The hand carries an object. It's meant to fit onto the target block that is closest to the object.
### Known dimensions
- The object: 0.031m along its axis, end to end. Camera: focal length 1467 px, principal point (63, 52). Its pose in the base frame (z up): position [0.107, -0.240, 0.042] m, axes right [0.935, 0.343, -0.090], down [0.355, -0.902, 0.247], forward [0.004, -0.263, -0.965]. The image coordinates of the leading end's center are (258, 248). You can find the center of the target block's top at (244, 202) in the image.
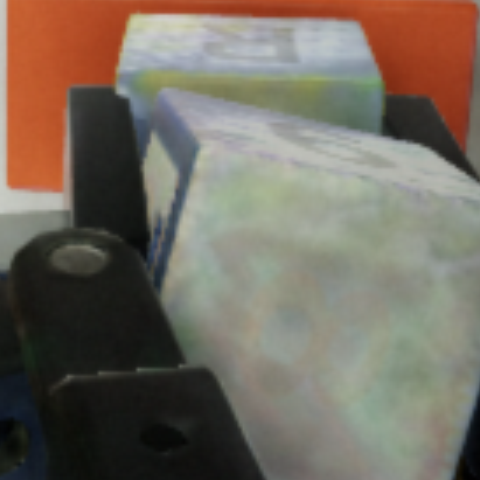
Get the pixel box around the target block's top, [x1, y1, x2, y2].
[110, 71, 387, 330]

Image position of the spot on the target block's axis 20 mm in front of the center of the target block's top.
(250, 273)

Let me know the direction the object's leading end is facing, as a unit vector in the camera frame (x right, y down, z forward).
[-0.04, -0.14, 0.99]

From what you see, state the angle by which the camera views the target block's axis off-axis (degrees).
20°

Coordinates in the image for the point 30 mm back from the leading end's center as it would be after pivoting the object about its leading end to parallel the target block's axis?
(271, 379)

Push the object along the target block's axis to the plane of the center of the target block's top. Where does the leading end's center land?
(255, 217)

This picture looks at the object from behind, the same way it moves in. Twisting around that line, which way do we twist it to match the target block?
Counterclockwise.

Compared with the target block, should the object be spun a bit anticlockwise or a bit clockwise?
anticlockwise

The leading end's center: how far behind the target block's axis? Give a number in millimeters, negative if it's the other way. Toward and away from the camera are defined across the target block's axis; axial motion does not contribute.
1.8

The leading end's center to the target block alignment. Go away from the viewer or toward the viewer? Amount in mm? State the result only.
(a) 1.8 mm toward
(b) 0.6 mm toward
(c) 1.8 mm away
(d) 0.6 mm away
a

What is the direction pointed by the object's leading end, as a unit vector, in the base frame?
[-0.09, -0.15, -0.99]

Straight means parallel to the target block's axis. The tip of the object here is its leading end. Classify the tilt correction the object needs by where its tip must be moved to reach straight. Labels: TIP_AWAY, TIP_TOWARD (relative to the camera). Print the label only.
TIP_TOWARD

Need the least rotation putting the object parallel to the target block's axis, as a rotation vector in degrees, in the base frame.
[8, -5, 0]

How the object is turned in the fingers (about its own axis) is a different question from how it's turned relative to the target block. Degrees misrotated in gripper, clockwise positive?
+12°

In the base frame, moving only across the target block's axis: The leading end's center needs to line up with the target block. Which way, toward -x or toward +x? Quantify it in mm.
-x, 1.7 mm
